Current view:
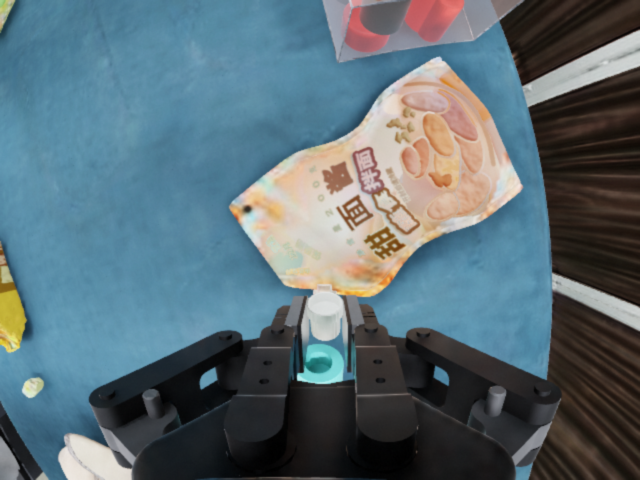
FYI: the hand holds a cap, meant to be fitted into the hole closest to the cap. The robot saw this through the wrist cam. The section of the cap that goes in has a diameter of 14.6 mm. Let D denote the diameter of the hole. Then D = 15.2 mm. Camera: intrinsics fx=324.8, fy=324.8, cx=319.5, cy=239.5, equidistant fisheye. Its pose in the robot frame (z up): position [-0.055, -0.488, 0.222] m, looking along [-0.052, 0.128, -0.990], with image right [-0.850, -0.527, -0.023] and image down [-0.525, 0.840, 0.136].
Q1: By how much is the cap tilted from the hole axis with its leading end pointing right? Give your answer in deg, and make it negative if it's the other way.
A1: 1
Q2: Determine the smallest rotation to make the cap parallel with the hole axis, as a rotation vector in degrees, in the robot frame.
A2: [0, 0, -1]
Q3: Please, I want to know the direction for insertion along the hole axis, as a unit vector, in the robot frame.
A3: [-0.49, 0.78, -0.40]
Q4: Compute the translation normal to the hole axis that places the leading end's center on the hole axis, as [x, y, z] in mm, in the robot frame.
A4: [2.7, 3.1, 2.6]
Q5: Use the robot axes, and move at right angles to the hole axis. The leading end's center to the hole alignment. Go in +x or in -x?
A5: +x
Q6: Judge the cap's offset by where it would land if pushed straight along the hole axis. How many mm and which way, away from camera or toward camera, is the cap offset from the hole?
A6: 3 mm away from the camera.
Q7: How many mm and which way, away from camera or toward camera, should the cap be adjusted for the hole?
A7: 3 mm toward the camera.
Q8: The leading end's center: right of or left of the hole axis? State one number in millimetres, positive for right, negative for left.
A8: 4
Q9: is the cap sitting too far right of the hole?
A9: yes
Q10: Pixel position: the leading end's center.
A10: x=325, y=330
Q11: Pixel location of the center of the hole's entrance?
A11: x=318, y=362
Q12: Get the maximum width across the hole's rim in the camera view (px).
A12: 28
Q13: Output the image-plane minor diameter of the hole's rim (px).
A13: 22
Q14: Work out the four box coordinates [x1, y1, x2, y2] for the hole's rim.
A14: [304, 351, 332, 373]
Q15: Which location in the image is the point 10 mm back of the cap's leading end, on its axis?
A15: x=325, y=316
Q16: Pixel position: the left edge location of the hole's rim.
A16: x=304, y=362
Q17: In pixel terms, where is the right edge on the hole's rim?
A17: x=332, y=362
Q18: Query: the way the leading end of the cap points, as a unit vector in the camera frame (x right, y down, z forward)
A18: [0.03, 0.86, 0.52]
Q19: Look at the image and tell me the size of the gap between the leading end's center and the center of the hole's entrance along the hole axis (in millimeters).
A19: 23
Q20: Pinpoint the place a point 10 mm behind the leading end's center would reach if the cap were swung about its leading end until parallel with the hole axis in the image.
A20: x=325, y=316
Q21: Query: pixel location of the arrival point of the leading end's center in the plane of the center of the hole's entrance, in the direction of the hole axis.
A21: x=325, y=358
